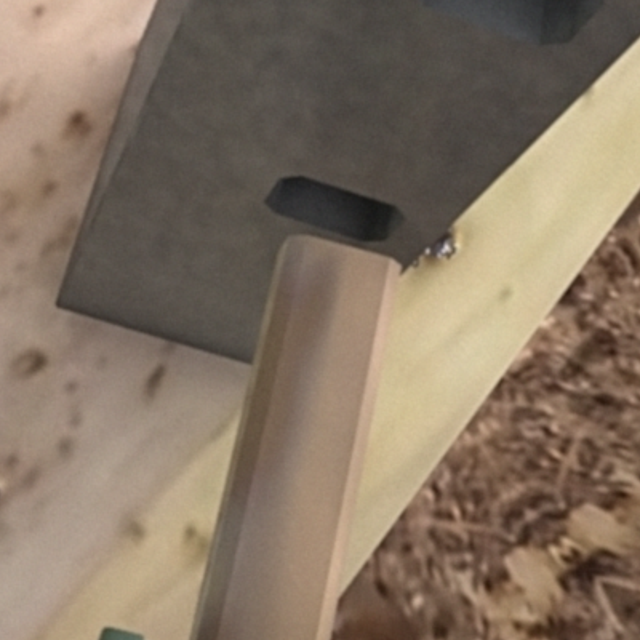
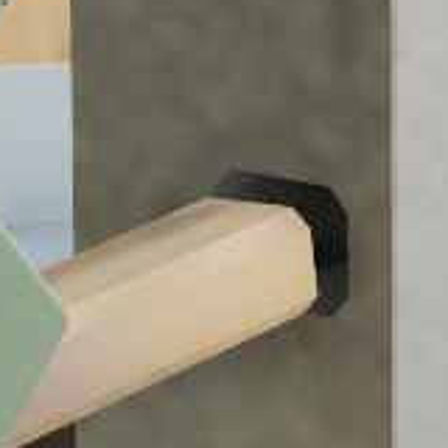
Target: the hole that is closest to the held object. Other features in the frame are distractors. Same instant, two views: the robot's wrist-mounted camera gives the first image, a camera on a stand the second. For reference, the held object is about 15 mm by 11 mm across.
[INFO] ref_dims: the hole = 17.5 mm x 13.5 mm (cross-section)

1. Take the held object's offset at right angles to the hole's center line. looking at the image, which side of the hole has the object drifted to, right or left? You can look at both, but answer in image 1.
right
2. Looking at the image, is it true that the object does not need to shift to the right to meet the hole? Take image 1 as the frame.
Yes
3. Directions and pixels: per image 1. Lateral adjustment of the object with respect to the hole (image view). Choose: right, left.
Left
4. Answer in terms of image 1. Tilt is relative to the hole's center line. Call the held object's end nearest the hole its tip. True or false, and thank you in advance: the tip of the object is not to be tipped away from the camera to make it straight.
False
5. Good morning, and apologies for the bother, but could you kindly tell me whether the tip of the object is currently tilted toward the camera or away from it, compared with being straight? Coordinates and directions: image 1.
Toward
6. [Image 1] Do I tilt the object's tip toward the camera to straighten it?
No.
